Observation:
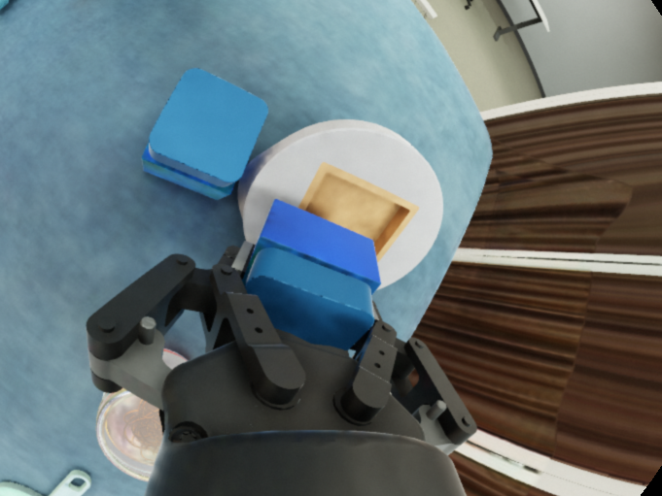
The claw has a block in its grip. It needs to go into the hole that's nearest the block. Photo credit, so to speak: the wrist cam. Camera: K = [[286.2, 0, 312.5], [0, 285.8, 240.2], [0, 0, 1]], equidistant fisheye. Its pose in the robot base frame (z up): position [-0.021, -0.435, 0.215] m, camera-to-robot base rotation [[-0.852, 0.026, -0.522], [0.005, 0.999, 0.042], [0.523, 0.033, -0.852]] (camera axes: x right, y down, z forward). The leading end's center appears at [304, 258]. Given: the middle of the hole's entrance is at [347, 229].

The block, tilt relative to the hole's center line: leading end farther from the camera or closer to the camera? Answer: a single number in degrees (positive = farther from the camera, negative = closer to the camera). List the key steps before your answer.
Leading end at [304, 258]
50 mm back along its center line: [295, 321]
If it were straight, that would be at [306, 325]
The difference has a component of 3.9 px closer to the camera
At about 1.2 px/mm, that's 3.9 / 1.2 = 3.2 mm
Its back end leans asin(3.2 / 50) = 4° that way, so its leading end points farther from the camera
=> 4
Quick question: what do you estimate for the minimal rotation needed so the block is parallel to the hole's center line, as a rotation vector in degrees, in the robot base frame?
[-1, -5, 4]
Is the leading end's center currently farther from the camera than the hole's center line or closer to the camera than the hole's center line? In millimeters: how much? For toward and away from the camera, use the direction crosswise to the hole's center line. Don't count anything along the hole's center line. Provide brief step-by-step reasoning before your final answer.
Leading end at [304, 258], hole at [347, 229]
Gap along the axis ≈ 20.7 mm
Pushed straight in, it lands at [303, 238]
Its miss has a component of 3.2 px farther from the camera
Scale that way ≈ 1.2 px/mm
Offset = 3.2 / 1.2 = 2.7 mm
=> Farther, 2.7 mm
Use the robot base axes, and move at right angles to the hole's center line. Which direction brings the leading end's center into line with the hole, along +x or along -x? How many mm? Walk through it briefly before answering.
Move right ≈ 29.3 mm, along [-0.82, -0.12, 0.55]
Move farther from the camera ≈ -2.6 mm, along [-0.41, 0.81, -0.43]
x: 29.3 × -0.82 + -2.6 × -0.41 = -23.0 mm
=> -x, 23.0 mm
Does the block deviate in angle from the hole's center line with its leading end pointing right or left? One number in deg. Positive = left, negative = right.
-5
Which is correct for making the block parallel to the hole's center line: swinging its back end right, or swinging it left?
Right
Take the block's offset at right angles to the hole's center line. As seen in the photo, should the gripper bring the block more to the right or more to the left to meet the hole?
It should bring it more to the right.
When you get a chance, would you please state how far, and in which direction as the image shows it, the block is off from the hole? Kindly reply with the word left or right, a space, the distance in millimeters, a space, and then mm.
left 29.3 mm
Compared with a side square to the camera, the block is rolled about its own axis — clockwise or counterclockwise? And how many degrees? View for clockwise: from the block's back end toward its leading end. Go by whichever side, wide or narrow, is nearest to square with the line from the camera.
Clockwise, 17°
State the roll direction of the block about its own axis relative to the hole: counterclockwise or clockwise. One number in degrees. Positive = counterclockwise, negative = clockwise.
1
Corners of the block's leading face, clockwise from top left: [274, 197], [374, 240], [327, 305], [243, 274]
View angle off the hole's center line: 37°
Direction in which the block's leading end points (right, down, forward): [0.06, -0.57, 0.82]
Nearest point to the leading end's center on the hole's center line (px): [351, 249]
